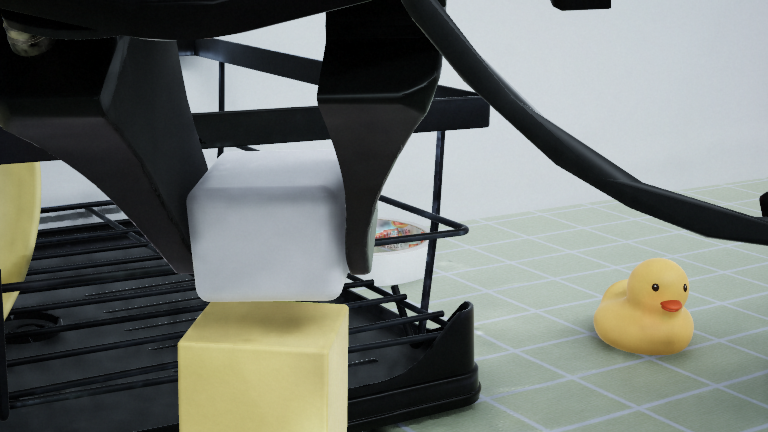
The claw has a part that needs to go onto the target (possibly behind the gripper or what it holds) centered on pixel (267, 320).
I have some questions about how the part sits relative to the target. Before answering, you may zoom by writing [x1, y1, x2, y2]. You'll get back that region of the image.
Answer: [110, 32, 510, 432]
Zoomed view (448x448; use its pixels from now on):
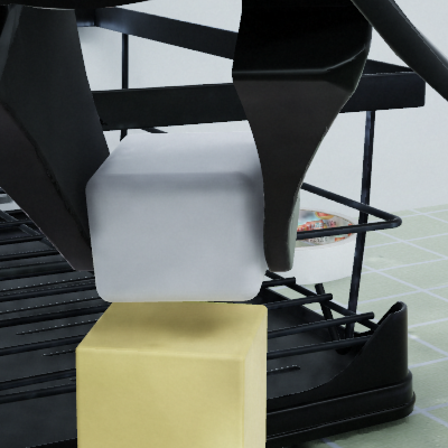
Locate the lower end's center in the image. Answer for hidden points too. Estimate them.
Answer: [192, 274]
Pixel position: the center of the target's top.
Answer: [176, 323]
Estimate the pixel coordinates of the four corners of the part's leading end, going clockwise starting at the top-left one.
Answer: [135, 246], [277, 244], [256, 305], [97, 306]
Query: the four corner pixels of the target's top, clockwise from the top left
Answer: [115, 294], [268, 302], [244, 356], [73, 346]
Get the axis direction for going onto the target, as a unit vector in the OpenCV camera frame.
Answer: [-0.02, 0.97, 0.24]
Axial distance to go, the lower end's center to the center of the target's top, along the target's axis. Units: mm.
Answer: 9 mm
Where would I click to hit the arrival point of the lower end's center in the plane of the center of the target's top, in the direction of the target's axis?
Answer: [192, 315]
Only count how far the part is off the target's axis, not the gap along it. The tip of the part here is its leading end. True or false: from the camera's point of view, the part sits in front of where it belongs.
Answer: False
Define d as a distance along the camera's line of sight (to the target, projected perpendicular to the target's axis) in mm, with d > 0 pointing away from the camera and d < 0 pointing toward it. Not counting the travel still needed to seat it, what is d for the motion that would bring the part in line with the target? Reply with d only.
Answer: -5
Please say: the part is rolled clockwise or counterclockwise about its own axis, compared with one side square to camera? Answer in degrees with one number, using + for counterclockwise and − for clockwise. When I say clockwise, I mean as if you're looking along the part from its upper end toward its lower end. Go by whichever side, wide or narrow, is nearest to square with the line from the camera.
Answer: -12
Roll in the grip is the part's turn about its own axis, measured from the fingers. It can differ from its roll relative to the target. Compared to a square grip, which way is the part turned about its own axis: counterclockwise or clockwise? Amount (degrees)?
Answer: 0°
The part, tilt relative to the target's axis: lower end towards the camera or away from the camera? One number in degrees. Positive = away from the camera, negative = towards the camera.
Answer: 5
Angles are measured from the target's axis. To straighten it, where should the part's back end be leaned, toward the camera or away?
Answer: It should be leaned away from the camera.
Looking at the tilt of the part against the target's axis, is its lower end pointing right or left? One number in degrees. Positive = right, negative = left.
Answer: 5
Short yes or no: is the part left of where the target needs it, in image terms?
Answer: No
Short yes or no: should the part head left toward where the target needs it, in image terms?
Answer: Yes
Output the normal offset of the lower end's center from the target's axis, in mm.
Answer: 6 mm
